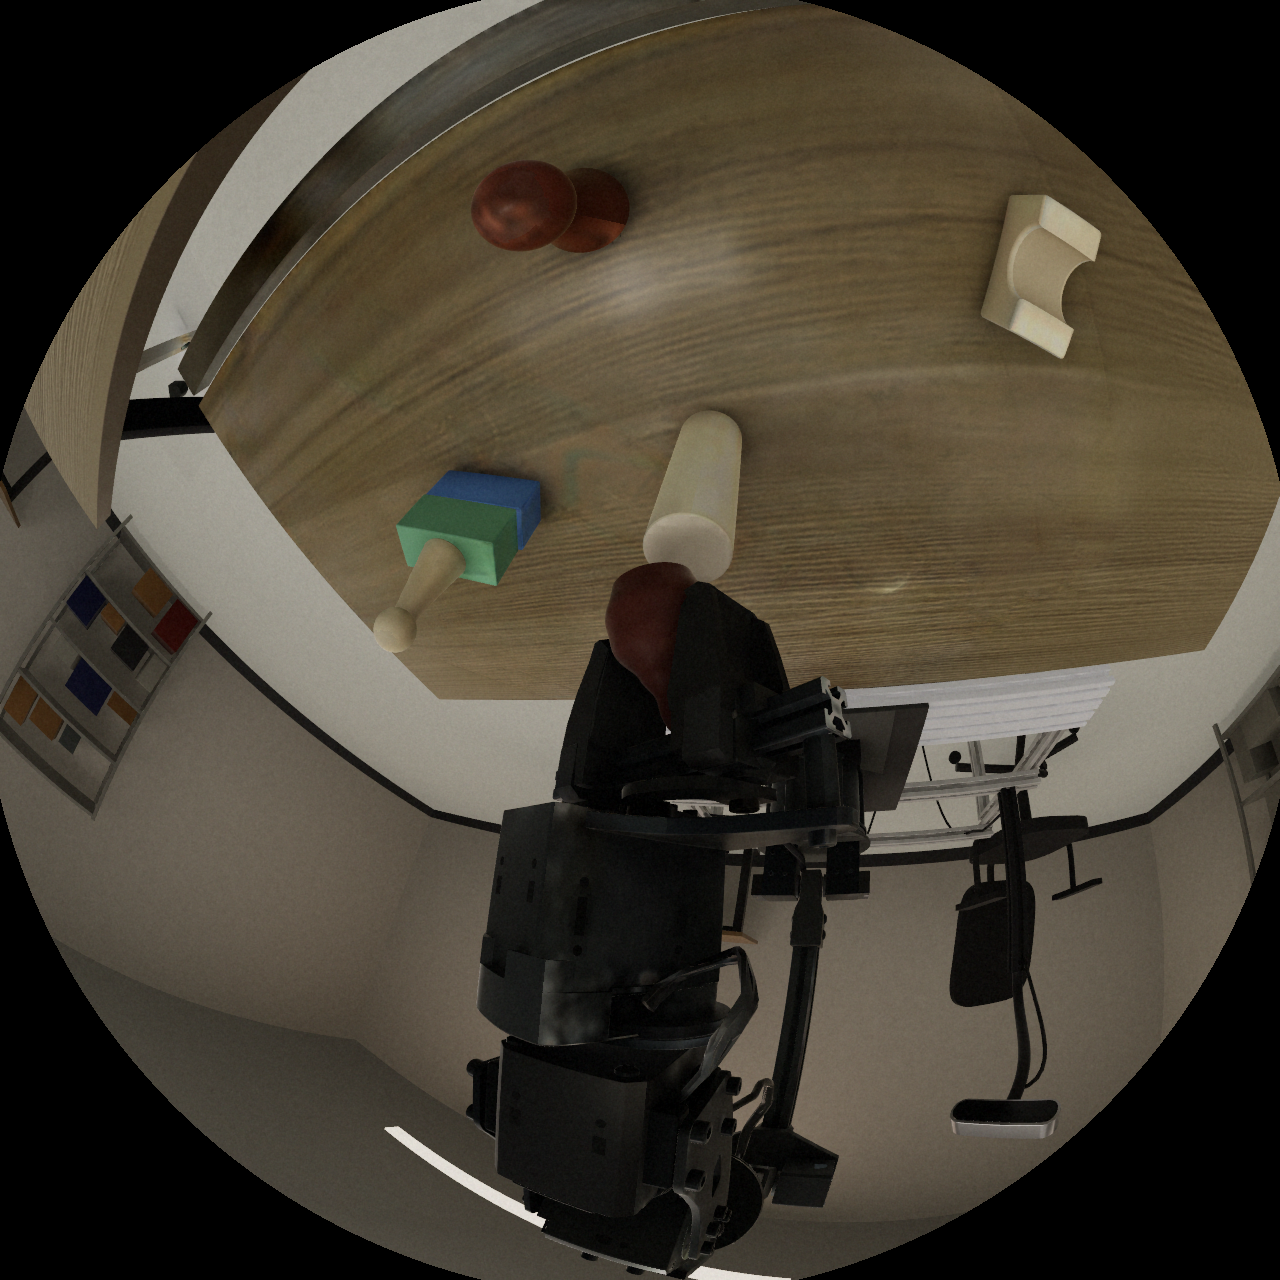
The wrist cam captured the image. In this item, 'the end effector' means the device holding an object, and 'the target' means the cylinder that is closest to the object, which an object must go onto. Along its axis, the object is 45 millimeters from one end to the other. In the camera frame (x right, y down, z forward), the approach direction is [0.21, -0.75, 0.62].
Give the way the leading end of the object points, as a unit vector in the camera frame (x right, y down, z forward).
[-0.16, -0.91, 0.37]

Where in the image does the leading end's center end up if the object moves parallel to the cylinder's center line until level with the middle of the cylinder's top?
(660, 556)

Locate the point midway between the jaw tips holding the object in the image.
(672, 625)

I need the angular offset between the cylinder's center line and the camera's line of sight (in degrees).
39

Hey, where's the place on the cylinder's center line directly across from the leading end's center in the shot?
(680, 581)

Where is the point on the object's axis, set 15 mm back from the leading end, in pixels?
(661, 628)

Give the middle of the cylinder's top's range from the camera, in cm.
14.7 cm

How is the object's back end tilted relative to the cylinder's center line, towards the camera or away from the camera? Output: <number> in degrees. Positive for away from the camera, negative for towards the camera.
15

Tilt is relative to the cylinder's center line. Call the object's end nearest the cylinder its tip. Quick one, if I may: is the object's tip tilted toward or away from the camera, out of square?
Toward

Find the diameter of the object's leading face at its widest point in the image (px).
85

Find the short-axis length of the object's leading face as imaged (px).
40

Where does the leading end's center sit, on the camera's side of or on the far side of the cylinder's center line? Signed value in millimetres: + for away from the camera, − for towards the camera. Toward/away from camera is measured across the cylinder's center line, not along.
4.2

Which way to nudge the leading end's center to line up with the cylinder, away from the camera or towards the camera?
Towards

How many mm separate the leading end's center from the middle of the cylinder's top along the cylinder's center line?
13.8 mm

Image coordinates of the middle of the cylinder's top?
(687, 552)

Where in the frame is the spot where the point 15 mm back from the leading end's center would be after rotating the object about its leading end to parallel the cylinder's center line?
(643, 620)

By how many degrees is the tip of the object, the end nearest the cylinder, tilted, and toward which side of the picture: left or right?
23° to the left

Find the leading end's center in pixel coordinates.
(652, 584)
